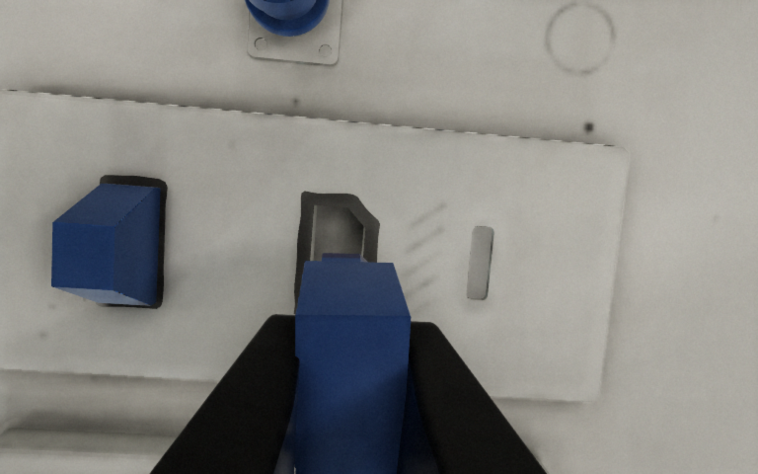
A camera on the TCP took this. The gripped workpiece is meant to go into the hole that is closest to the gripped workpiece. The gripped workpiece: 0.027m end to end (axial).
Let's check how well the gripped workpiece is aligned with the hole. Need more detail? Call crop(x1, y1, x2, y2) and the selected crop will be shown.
crop(200, 170, 490, 460)
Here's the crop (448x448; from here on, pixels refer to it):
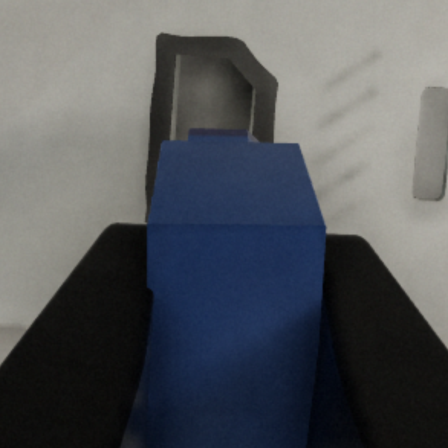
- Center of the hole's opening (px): (211, 133)
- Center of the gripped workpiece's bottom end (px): (225, 206)
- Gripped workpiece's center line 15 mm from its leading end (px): (229, 278)
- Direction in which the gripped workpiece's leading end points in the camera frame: [-0.08, -0.28, 0.96]
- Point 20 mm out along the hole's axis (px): (206, 161)
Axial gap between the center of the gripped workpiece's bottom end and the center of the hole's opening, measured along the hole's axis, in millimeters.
Hard to tell from nearly end-on: probably 12 to 23 mm. A side view would help.
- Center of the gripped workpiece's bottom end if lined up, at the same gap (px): (208, 152)
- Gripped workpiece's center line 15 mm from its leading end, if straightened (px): (224, 246)
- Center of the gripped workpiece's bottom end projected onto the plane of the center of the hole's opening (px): (226, 179)
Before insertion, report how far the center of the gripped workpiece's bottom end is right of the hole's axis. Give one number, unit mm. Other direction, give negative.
2
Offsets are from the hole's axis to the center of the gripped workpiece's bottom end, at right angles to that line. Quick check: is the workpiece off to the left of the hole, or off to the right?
It's off to the right.
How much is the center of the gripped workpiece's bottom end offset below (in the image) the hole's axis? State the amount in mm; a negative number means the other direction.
6
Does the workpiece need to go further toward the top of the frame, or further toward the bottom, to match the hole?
Further toward the top
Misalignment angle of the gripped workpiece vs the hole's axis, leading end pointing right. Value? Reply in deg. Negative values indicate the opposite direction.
-1
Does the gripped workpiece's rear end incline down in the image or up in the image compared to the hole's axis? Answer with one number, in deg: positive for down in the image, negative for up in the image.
11
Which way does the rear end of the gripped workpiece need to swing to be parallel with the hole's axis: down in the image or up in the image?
Up
